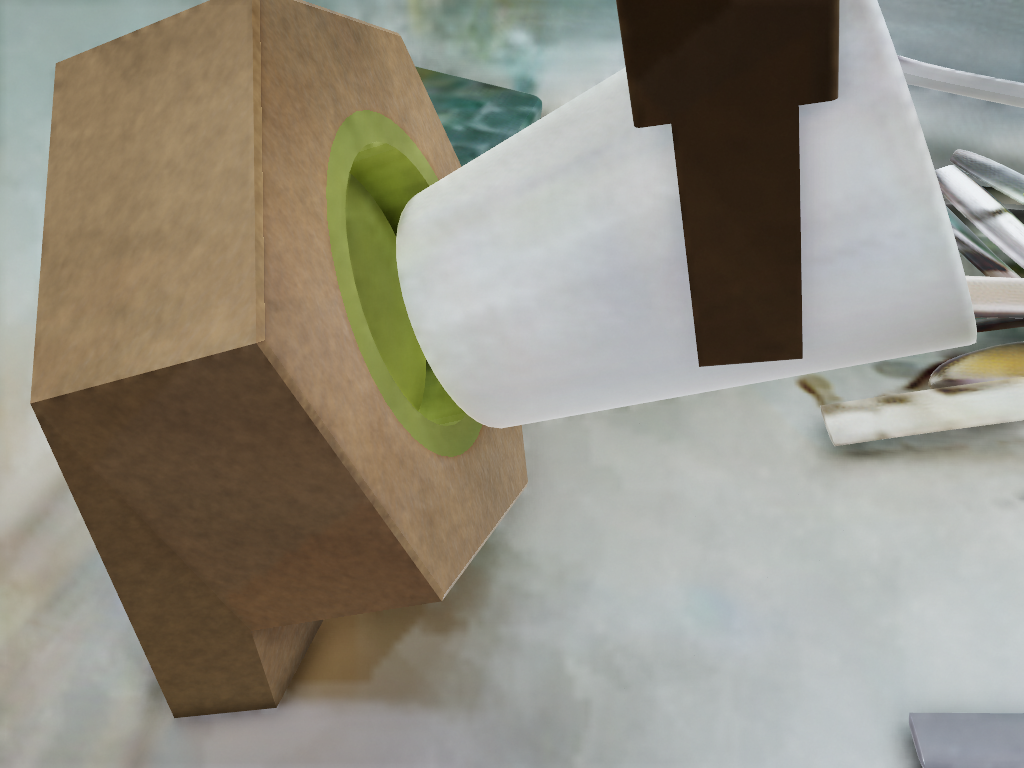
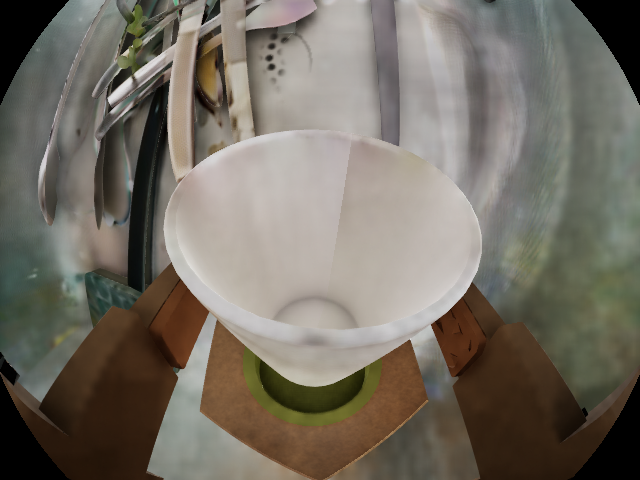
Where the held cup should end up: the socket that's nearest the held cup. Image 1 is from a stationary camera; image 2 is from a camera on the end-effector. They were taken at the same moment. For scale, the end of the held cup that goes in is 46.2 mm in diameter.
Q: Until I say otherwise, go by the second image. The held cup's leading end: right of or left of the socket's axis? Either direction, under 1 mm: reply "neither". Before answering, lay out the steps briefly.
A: Leading end at (313, 338), socket at (312, 358)
Gap along the axis ≈ 5.7 mm
Pushed straight in, it lands at (313, 344)
Its miss has a component of 1.3 px right
Scale that way ≈ 2.26 px/mm
Offset = 1.3 / 2.26 = 0.6 mm
So: neither

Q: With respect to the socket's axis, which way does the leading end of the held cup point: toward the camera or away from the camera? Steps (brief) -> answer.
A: If it were straight, the held cup would be seen about 29° from end-on
It's seen about 21° from end-on
Its rear end leans 29 - 21 = 8° toward the camera, so its leading end points away from the camera
So: away

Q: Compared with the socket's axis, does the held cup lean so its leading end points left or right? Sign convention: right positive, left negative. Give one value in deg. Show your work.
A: Leading end at (313, 338)
50 mm back along its center line: (320, 267)
If it were straight, that would be at (315, 250)
The difference has a component of 4.7 px right
At about 3.7 px/mm, that's 4.7 / 3.7 = 1.3 mm
Its rear end leans asin(1.3 / 50) = 1° that way, so its leading end points left
So: -1

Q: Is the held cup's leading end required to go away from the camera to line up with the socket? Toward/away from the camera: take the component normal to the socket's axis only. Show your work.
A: The second image: leading end at (313, 338), socket at (312, 358)
The first image: leading end at (465, 310), socket at (420, 284)
Let g be the gap along the axis, d the offset away from the second image's camera, and s the offset to the right in the second image
s ≈ 0.6 mm
In the second image it looks 8.9 mm out along the axis: 0.4 g + 0.91 d - 0.01 s = 8.9
In the first image it looks 6.4 mm out along the axis: 0.93 g + 0.18 d - 0.33 s = 6.4
Solving: g = 5.7 mm, d = 7.3 mm
So: no

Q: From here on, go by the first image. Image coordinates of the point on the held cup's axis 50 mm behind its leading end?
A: (738, 208)

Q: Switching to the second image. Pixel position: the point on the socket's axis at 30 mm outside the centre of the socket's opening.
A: (312, 322)

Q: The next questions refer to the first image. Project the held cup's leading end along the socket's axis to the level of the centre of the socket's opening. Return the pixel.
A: (436, 318)

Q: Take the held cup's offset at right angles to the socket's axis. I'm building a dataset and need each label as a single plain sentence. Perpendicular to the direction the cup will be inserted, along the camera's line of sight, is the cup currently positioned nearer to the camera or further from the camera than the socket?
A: It is positioned further from the camera.

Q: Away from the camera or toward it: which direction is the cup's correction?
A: Toward the camera.
